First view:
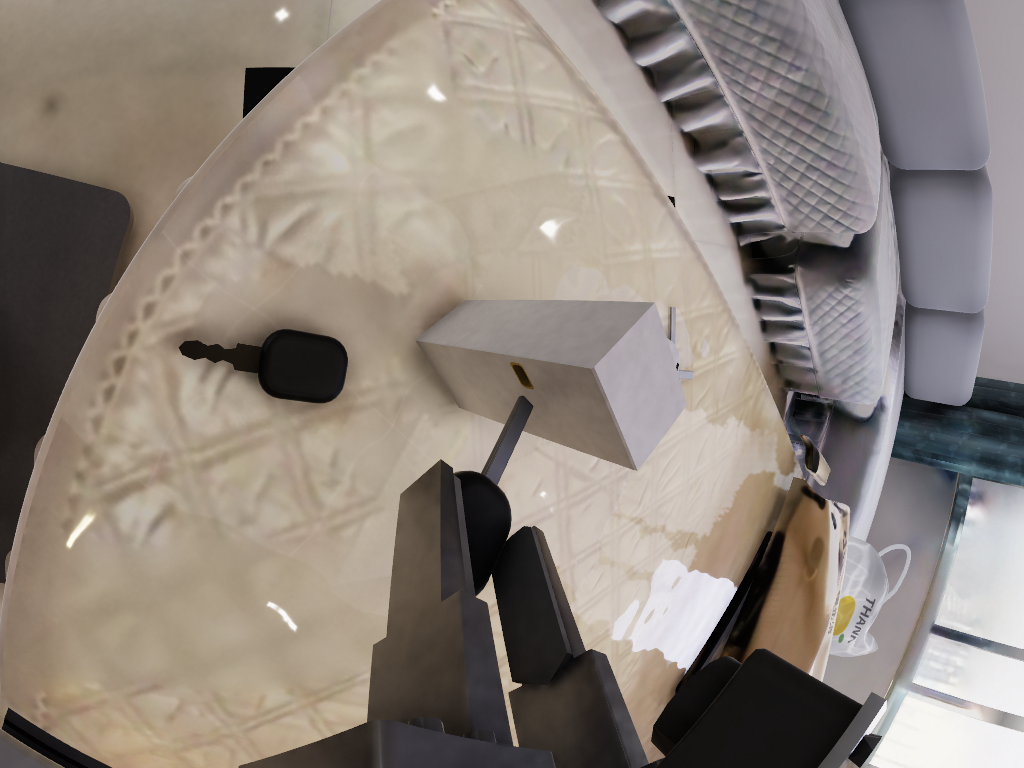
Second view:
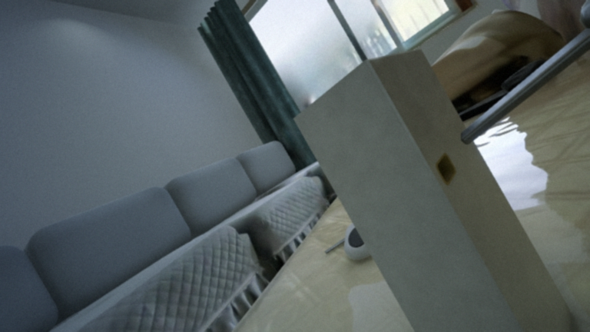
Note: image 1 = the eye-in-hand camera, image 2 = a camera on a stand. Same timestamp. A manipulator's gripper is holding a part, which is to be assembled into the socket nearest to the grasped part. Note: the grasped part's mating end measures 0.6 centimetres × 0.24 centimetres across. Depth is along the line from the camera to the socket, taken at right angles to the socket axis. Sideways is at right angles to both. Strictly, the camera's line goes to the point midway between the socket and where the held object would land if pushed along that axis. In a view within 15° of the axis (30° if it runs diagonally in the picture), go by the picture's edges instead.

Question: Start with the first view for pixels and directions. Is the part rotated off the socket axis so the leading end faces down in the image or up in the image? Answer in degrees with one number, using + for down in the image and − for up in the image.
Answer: -17
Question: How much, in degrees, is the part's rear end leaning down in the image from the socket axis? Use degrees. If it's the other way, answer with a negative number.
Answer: 17
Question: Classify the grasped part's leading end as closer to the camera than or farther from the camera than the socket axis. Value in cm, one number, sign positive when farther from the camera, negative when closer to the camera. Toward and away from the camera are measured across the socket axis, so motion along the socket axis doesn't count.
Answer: -0.1
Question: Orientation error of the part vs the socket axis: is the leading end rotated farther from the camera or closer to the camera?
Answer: Farther
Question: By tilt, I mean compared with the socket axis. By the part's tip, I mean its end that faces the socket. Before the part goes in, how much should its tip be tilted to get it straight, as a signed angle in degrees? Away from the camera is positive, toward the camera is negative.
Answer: -12°
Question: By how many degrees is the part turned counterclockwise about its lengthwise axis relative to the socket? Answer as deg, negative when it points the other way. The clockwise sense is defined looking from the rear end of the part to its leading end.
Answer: 9
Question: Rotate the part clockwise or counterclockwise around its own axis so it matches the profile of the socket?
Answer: Clockwise
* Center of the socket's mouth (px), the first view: (521, 375)
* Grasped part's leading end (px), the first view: (526, 400)
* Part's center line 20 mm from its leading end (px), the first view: (502, 452)
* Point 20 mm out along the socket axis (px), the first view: (478, 416)
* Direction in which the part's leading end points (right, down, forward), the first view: [0.38, -0.74, 0.56]
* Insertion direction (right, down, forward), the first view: [0.67, -0.63, 0.40]
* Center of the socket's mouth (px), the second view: (446, 168)
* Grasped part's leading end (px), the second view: (462, 139)
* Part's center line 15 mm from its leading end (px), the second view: (519, 94)
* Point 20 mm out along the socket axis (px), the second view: (542, 137)
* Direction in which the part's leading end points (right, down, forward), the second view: [-0.47, 0.64, 0.61]
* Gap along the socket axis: 0.5 cm
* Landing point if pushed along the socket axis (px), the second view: (443, 147)
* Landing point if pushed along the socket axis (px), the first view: (537, 390)
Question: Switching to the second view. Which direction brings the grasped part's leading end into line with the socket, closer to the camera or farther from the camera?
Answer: Closer
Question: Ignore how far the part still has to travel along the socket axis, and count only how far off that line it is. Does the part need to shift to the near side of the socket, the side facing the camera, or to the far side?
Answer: near
